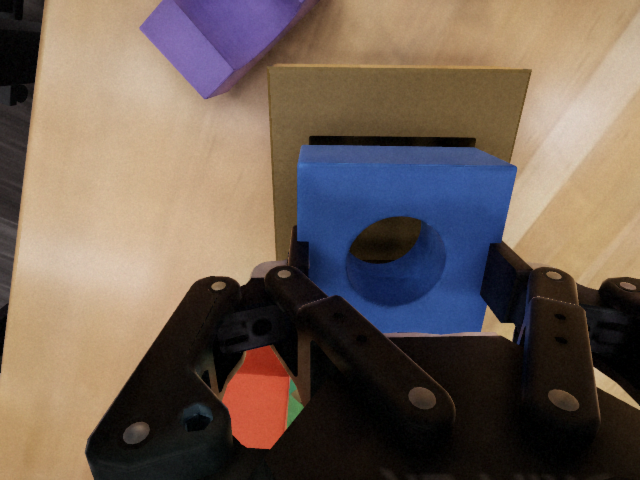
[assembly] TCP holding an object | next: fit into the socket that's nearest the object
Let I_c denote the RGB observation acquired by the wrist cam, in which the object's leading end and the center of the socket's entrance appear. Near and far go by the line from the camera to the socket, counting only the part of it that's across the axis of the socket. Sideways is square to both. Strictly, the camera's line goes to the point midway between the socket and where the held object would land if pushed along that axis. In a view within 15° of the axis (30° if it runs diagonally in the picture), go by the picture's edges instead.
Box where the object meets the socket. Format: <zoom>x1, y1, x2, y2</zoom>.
<zoom>230, 30, 560, 360</zoom>
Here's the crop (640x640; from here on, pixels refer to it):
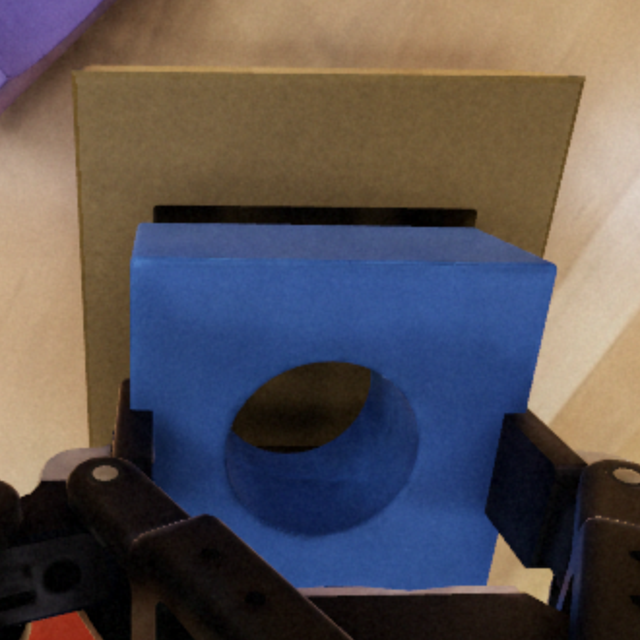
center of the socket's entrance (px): [300, 357]
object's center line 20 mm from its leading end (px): [309, 418]
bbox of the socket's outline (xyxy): [152, 204, 478, 485]
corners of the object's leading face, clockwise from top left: [136, 221], [477, 227], [424, 520], [136, 518]
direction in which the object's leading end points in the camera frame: [-0.02, -0.40, 0.92]
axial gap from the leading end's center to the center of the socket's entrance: 14 mm

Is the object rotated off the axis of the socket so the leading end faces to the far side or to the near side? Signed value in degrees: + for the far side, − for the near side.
2

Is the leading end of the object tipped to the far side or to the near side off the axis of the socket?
far side

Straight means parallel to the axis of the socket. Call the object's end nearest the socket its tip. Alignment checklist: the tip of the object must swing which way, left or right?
right

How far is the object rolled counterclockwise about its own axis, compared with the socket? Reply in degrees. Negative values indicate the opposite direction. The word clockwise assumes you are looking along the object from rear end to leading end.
-1
